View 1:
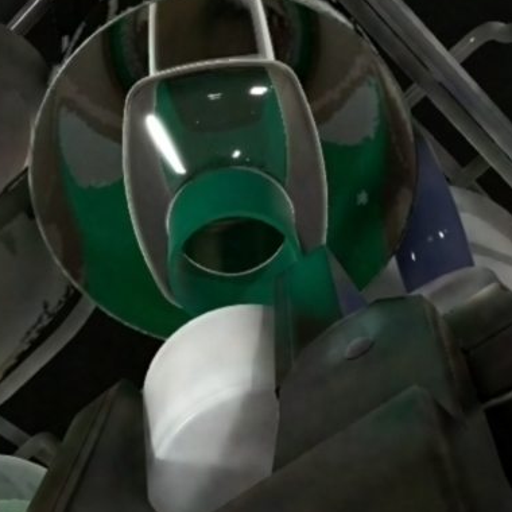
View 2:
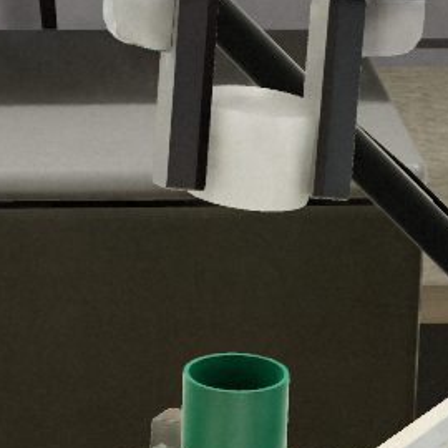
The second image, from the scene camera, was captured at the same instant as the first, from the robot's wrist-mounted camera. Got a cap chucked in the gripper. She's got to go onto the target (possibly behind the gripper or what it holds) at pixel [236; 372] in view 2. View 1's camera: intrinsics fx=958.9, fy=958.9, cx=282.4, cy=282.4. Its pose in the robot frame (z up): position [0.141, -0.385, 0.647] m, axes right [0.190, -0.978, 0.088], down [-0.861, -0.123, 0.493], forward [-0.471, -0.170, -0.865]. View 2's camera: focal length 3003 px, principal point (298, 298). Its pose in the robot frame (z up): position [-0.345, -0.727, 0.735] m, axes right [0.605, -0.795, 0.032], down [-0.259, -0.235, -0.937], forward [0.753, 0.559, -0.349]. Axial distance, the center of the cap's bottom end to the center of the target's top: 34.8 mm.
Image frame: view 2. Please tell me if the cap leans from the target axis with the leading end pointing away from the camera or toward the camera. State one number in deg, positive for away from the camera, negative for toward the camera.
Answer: -3.7
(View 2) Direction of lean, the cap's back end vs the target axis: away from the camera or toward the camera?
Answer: away
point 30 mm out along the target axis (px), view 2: (240, 223)
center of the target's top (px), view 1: (236, 272)
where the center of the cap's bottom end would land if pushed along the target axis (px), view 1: (232, 254)
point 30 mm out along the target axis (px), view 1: (247, 392)
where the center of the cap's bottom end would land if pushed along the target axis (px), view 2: (241, 366)
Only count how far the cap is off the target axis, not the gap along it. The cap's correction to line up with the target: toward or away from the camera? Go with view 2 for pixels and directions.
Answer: Toward
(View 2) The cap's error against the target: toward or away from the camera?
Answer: Away
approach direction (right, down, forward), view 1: [-0.09, -0.49, 0.87]
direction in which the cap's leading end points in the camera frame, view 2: [-0.14, 0.95, 0.28]
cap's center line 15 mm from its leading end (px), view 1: (262, 469)
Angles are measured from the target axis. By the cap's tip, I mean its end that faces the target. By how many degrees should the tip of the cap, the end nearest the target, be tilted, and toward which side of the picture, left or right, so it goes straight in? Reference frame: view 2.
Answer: 6.0° to the right
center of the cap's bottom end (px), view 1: (244, 395)
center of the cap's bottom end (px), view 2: (245, 193)
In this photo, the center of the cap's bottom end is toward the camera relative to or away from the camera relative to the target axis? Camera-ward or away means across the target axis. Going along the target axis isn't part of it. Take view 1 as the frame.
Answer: toward
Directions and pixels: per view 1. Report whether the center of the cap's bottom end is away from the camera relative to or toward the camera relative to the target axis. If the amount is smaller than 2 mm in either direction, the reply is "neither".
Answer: toward
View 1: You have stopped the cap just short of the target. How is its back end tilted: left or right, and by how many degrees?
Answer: Right, 4.0°
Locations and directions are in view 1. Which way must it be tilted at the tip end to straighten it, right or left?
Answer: right
